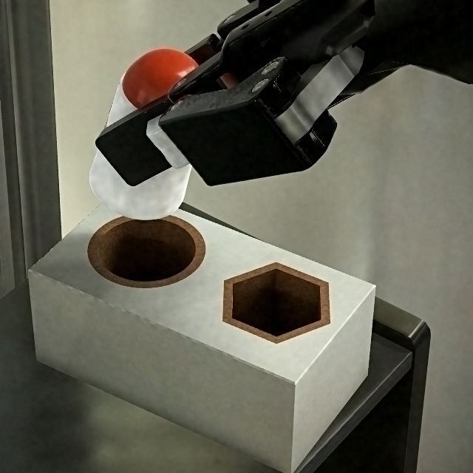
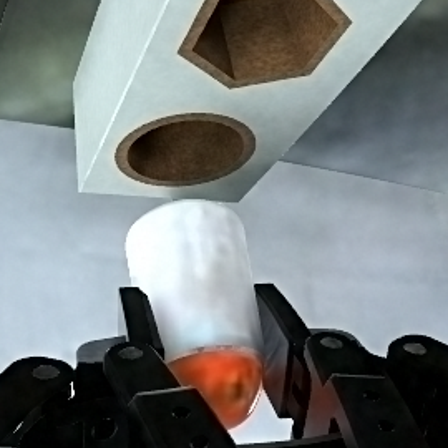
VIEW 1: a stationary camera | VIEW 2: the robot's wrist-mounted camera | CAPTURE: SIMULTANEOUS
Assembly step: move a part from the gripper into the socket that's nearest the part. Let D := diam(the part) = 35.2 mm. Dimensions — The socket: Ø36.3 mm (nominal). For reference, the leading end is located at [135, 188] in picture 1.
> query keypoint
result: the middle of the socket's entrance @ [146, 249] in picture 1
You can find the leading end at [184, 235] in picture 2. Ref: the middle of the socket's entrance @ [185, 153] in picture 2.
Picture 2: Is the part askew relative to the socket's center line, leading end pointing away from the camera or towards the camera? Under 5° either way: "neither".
Away
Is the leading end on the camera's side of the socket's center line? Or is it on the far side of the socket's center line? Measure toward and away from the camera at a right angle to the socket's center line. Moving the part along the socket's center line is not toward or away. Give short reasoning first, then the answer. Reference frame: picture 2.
Picture 2: leading end at [184, 235], socket at [185, 153]
Picture 1: leading end at [135, 188], socket at [146, 249]
Let g be the gap along the axis, d the offset away from picture 2's camera, and s the offset to the right in picture 2
s ≈ -3.7 mm
In picture 2 it looks 23.7 mm out along the axis: 0.87 g + 0.5 d + 0.01 s = 23.7
In picture 1 it looks -3.2 mm across the axis (right is positive): -0.98 d - 0.18 s = -3.2
Solving: g = 25.0 mm, d = 3.9 mm
Final answer: Far side
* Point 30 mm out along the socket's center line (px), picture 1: [144, 184]
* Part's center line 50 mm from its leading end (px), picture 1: [167, 83]
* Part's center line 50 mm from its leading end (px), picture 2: [208, 391]
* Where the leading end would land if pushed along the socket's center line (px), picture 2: [174, 161]
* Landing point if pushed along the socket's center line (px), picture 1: [137, 241]
